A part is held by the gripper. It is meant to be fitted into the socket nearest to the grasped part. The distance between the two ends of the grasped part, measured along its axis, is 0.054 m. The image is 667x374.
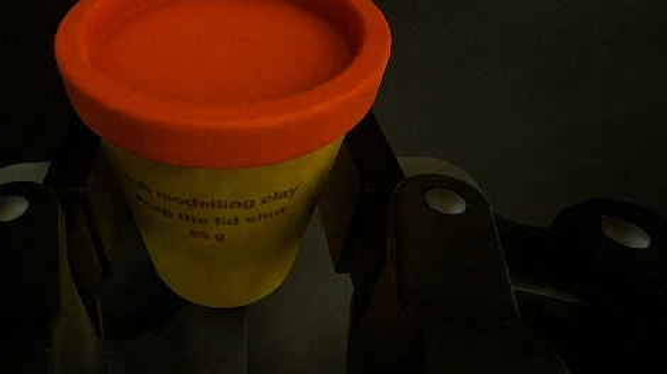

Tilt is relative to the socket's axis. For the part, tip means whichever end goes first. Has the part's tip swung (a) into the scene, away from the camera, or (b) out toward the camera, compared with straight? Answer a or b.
b
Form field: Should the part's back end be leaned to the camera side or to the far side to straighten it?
The back end should be leaned 9° to the camera side.
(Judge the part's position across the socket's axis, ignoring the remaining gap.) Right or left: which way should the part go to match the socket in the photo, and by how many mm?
Left, 26.4 mm
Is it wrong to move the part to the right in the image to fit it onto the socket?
Yes
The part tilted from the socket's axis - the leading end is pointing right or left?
left
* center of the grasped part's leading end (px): (222, 243)
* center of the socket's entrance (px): (124, 261)
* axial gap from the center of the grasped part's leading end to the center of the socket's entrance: 8.8 mm
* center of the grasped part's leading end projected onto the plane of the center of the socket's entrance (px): (223, 258)
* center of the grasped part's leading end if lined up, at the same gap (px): (116, 246)
